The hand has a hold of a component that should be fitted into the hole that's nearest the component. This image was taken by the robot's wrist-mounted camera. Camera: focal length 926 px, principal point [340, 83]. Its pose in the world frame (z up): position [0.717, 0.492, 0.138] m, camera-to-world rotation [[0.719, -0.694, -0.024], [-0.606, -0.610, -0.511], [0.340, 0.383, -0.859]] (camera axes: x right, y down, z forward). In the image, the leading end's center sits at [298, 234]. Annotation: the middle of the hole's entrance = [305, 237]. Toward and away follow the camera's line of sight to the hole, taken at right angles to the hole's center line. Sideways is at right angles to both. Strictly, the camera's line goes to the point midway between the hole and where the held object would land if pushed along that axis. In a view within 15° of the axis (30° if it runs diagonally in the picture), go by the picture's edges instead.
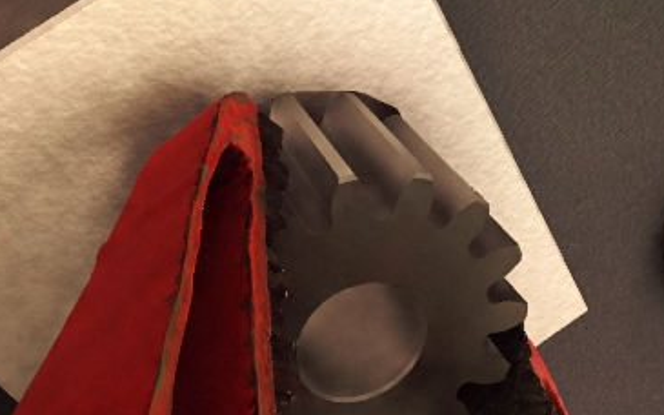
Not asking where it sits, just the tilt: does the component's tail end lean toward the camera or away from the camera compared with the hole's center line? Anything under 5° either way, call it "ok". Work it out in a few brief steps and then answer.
If it were straight, the component would be seen about 37° from end-on
It's seen about 34° from end-on
Its tail end leans 37 - 34 = 3° toward the camera, so its leading end points away from the camera
Answer: ok
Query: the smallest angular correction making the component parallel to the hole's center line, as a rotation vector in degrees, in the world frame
[3, -1, 0]
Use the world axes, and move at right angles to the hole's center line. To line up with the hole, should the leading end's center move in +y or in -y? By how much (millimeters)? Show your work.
Move right ≈ 0.5 mm, along [0.96, -0.28, 0.00]
Move away from the camera ≈ 3.0 mm, along [-0.28, -0.96, 0.00]
y: 0.5 × -0.28 + 3.0 × -0.96 = -3.0 mm
Answer: 3.0 mm -y
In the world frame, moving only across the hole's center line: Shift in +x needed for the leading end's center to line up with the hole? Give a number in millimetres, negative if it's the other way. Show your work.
Move right ≈ 0.5 mm, along [0.96, -0.28, 0.00]
Move away from the camera ≈ 3.0 mm, along [-0.28, -0.96, 0.00]
x: 0.5 × 0.96 + 3.0 × -0.28 = -0.4 mm
Answer: -0.4
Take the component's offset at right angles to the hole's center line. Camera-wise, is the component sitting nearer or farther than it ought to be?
nearer
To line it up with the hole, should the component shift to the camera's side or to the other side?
the other side
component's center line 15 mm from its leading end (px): [333, 293]
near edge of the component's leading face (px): [227, 112]
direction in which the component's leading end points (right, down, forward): [-0.32, -0.34, 0.88]
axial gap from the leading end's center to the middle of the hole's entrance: 2.5 mm
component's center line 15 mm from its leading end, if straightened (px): [335, 298]
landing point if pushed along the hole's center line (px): [293, 224]
